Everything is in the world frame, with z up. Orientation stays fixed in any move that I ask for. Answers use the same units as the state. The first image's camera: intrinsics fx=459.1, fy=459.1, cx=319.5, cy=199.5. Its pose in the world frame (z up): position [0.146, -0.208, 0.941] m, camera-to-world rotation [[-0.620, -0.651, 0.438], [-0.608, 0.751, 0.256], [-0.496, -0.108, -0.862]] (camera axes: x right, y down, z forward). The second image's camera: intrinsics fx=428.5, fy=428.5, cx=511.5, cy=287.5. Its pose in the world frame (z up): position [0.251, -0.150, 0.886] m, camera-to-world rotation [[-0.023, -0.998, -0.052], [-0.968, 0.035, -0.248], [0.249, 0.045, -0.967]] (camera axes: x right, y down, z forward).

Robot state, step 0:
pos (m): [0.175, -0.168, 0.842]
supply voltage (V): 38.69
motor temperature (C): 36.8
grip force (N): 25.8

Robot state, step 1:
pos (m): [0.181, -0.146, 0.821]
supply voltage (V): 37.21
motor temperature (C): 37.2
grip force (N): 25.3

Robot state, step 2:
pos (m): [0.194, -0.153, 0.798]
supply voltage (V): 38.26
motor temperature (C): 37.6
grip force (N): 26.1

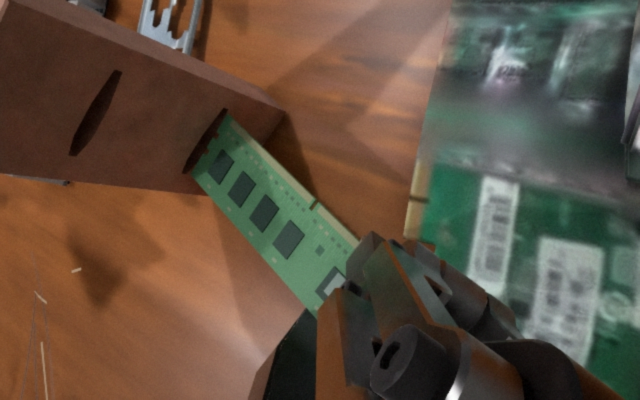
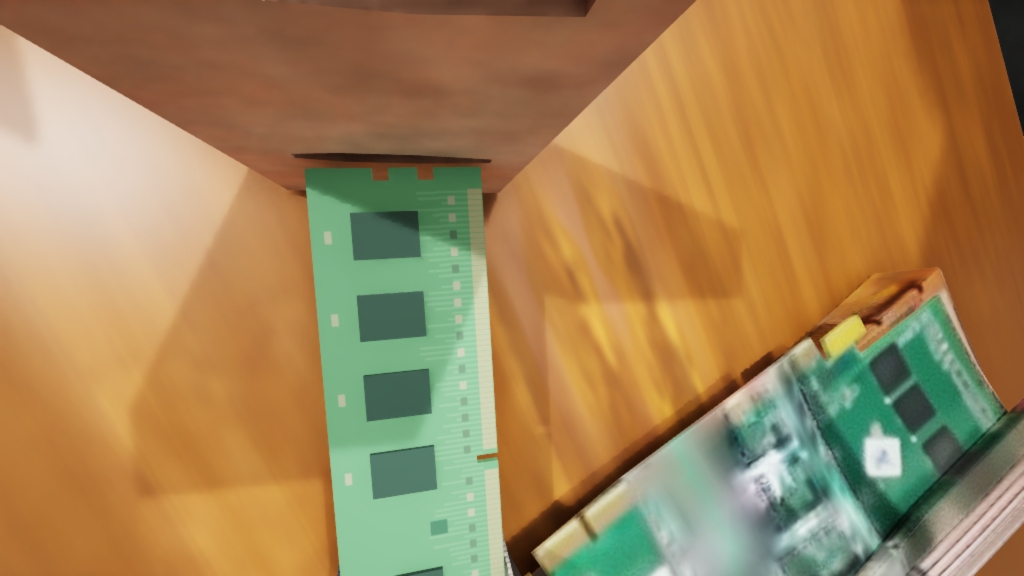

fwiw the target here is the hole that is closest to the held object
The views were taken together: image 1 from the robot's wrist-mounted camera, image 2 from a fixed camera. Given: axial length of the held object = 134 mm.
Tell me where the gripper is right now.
[0.194, -0.153, 0.798]
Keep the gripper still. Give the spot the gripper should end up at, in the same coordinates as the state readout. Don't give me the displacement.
[0.194, -0.153, 0.798]
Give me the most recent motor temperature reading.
37.6 C
